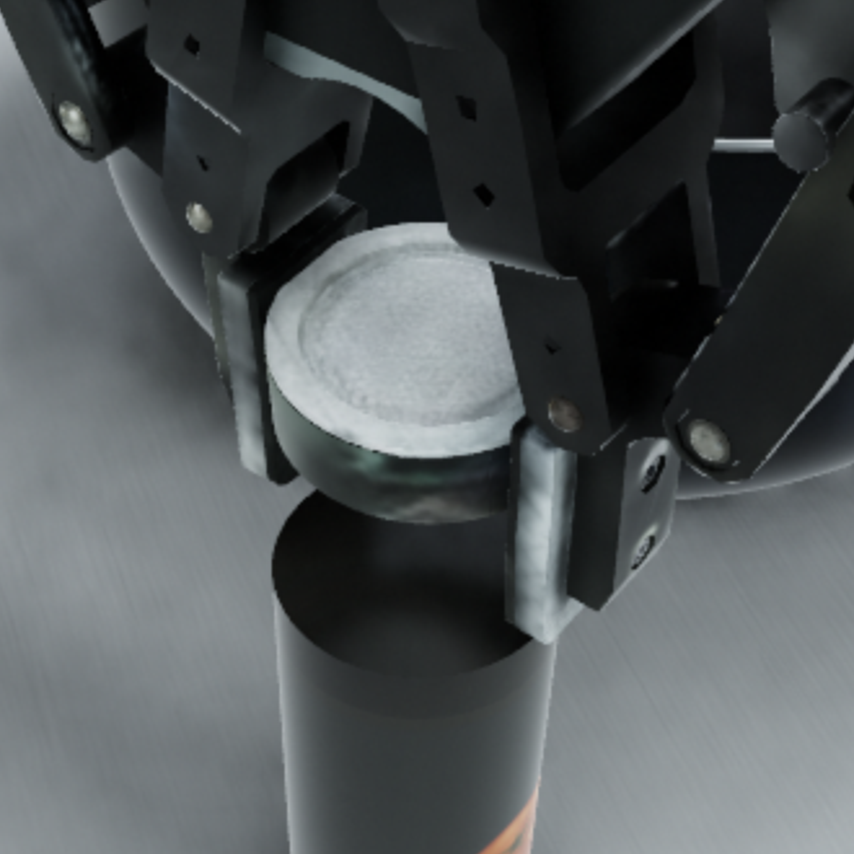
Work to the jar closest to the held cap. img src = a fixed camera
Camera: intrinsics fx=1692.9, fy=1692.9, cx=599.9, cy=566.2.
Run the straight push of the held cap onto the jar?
Not yet. Tilt the held cap's rear end 2° right and 3° to the far side, pivoting on its lower end. Shift the held cap 0.9 mm left and 4.3 mm to the near side. Then push it straight on.
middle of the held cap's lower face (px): (432, 403)
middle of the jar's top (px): (420, 562)
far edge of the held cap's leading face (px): (435, 295)
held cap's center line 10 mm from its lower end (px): (431, 346)
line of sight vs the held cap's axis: 44°
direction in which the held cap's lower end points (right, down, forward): [-0.06, 0.62, 0.78]
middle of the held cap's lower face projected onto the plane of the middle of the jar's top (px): (427, 539)
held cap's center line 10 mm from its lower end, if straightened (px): (434, 343)
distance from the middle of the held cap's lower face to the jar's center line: 4.4 mm
